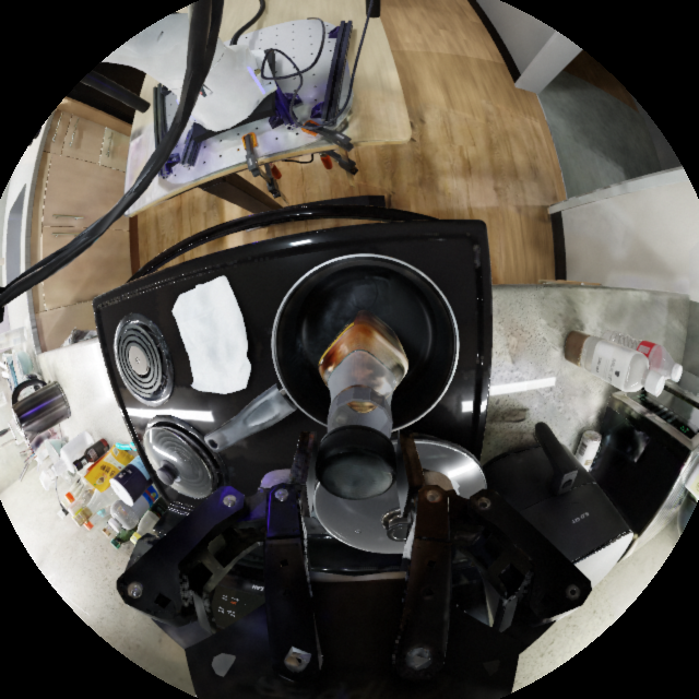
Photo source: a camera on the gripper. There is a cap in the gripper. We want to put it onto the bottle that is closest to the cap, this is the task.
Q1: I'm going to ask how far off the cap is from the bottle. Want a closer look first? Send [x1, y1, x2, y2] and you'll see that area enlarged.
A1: [300, 390, 430, 520]
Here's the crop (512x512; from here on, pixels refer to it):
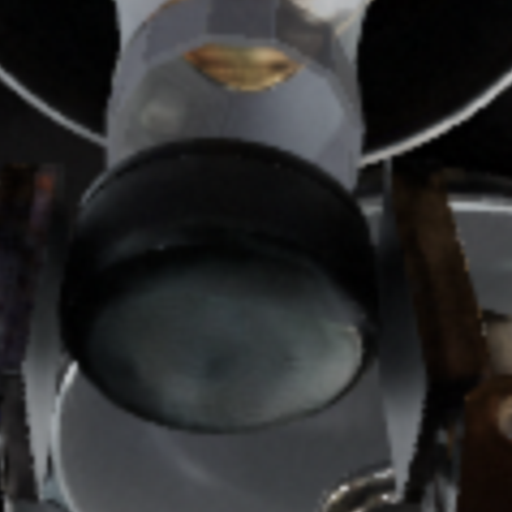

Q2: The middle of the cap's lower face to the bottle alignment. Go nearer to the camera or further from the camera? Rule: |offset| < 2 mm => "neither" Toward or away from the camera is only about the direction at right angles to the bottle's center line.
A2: Nearer

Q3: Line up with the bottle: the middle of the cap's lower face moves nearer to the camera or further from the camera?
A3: Nearer

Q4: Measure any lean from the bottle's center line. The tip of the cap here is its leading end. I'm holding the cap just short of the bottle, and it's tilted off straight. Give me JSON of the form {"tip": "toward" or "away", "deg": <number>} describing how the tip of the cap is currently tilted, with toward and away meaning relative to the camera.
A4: {"tip": "toward", "deg": 4}

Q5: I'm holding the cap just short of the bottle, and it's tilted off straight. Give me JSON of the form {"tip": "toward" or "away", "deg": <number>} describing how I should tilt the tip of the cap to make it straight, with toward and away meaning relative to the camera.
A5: {"tip": "away", "deg": 4}
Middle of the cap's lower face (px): [224, 244]
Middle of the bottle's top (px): [232, 149]
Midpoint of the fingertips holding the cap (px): [222, 222]
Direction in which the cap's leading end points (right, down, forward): [0.05, -0.34, 0.94]
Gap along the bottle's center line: 4.7 mm
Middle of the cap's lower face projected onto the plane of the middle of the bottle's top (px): [226, 224]
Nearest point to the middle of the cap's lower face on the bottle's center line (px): [231, 168]
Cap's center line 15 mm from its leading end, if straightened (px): [218, 317]
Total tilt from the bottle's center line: 5 degrees
